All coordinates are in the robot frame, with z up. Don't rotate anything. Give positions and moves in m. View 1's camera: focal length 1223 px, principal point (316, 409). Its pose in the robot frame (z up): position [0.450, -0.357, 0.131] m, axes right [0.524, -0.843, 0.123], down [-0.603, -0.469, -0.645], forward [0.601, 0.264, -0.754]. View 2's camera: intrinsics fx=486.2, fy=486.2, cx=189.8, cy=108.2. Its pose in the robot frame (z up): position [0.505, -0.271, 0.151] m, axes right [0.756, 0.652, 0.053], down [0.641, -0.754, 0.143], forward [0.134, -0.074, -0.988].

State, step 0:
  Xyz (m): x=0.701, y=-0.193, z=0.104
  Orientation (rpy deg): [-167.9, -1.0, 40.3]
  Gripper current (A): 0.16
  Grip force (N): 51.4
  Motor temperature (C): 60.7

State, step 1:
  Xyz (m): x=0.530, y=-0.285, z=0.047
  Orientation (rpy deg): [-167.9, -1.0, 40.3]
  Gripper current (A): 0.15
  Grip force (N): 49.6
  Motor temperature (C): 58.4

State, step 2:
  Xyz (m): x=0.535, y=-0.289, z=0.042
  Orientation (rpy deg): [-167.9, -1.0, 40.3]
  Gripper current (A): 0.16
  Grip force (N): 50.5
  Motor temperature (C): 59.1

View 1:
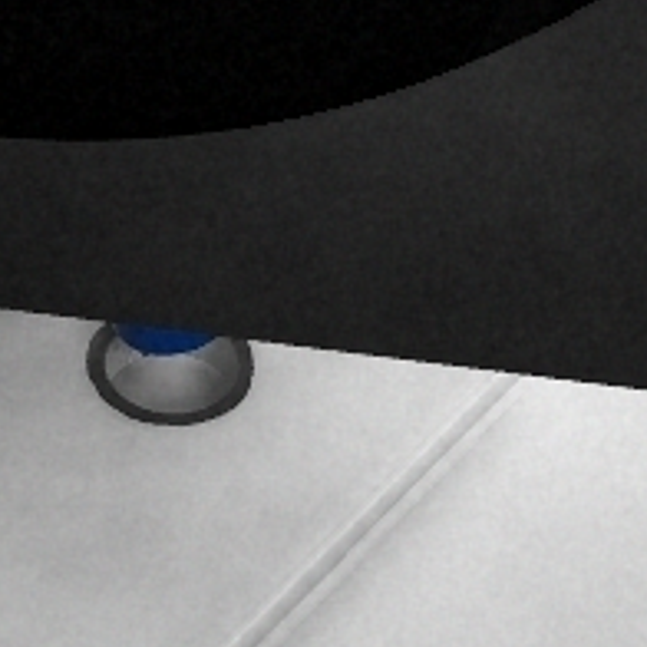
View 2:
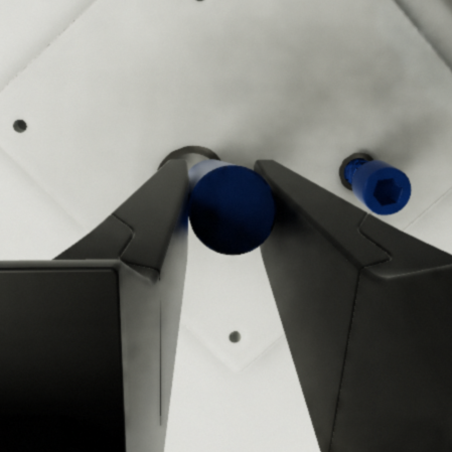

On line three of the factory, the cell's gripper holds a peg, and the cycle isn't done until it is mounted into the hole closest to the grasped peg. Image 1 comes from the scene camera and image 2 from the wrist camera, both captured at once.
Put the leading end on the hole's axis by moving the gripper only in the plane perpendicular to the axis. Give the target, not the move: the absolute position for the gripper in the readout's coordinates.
x=0.531, y=-0.292, z=0.042
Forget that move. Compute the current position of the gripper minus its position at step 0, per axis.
x=-0.166, y=-0.096, z=-0.062
